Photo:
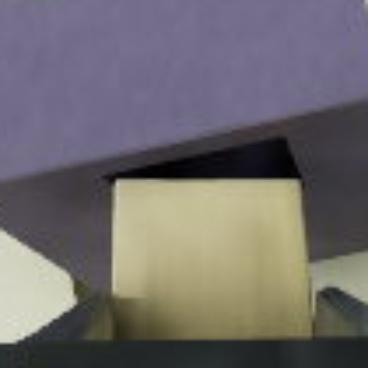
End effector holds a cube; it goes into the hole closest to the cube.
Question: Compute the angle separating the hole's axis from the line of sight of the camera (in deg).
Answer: 75 deg
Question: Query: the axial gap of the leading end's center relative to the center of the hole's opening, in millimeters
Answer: 5.0 mm
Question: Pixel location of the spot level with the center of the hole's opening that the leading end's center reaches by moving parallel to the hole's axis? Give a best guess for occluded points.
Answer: (201, 180)
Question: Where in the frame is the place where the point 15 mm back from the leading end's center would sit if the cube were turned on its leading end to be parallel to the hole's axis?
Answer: (222, 313)
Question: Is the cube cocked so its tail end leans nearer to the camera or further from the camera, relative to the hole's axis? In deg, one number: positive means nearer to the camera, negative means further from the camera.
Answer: 4
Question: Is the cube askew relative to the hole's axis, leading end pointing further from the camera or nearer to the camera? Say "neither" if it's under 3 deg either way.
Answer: further
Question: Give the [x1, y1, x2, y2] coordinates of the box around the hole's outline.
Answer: [102, 135, 305, 221]
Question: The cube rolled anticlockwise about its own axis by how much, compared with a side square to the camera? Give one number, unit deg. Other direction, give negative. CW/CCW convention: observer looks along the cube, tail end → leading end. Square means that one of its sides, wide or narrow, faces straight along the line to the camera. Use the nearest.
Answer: -2
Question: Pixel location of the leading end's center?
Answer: (206, 211)
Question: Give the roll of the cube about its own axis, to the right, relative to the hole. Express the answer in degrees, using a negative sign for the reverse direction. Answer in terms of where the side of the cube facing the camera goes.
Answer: 12
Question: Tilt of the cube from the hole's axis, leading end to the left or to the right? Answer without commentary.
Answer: right
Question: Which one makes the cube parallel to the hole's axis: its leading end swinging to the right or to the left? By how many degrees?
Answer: left, 8 deg
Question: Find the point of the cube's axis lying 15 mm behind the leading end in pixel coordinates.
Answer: (208, 313)
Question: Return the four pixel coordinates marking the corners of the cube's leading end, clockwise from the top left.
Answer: (115, 178), (301, 177), (285, 241), (122, 241)
